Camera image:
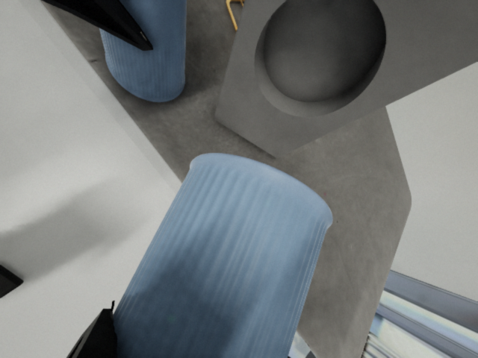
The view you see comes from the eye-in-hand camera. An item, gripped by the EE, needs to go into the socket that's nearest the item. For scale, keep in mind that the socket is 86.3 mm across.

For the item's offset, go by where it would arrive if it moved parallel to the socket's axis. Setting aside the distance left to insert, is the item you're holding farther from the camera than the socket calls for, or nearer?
Farther
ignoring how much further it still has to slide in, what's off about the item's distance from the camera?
it's too far
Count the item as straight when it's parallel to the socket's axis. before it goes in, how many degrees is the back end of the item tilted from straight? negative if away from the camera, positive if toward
+9.3°
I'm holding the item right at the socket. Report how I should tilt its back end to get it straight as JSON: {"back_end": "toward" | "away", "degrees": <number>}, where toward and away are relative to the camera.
{"back_end": "away", "degrees": 9.3}
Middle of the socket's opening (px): [306, 73]
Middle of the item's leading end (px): [252, 199]
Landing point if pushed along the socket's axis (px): [303, 81]
